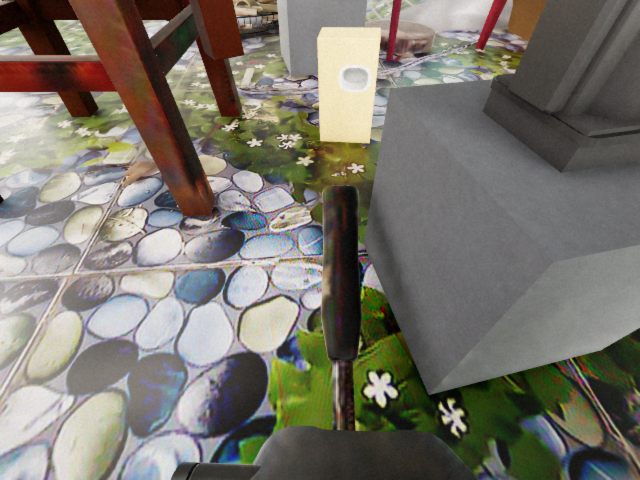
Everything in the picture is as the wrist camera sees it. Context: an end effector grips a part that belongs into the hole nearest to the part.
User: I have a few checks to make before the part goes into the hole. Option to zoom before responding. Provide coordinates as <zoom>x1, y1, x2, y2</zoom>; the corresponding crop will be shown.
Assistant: <zoom>180, 0, 520, 340</zoom>
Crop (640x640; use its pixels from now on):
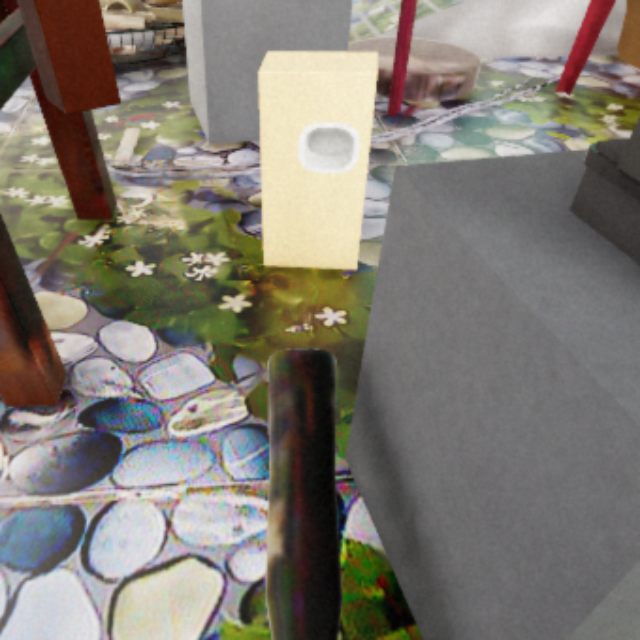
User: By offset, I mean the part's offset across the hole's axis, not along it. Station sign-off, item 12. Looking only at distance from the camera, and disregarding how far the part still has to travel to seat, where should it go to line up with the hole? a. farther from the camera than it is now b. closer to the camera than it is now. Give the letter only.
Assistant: b
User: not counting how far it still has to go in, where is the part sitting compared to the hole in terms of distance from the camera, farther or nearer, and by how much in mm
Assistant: farther, 14.3 mm
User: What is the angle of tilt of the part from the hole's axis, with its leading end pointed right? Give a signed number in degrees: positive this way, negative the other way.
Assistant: -6
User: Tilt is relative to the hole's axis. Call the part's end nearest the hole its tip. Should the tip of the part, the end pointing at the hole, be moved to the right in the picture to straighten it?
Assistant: Yes
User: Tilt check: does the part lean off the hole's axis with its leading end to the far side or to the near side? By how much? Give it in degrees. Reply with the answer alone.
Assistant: Near side, 13°
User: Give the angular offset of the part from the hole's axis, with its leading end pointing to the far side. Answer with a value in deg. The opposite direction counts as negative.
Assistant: -13
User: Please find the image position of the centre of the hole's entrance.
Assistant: (328, 148)
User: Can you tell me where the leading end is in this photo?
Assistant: (302, 361)
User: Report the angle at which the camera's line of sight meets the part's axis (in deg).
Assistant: 52°
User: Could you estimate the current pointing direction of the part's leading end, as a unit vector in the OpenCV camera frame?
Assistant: [0.03, -0.87, 0.49]
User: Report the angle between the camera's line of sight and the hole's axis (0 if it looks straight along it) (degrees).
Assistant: 20°
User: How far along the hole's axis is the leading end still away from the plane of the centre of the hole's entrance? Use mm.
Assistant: Hard to tell at this size: probably 180 to 223 mm. A closer look would settle it.
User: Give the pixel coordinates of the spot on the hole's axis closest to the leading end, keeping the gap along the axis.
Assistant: (302, 334)
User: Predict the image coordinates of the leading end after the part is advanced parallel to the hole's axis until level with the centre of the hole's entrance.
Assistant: (328, 172)
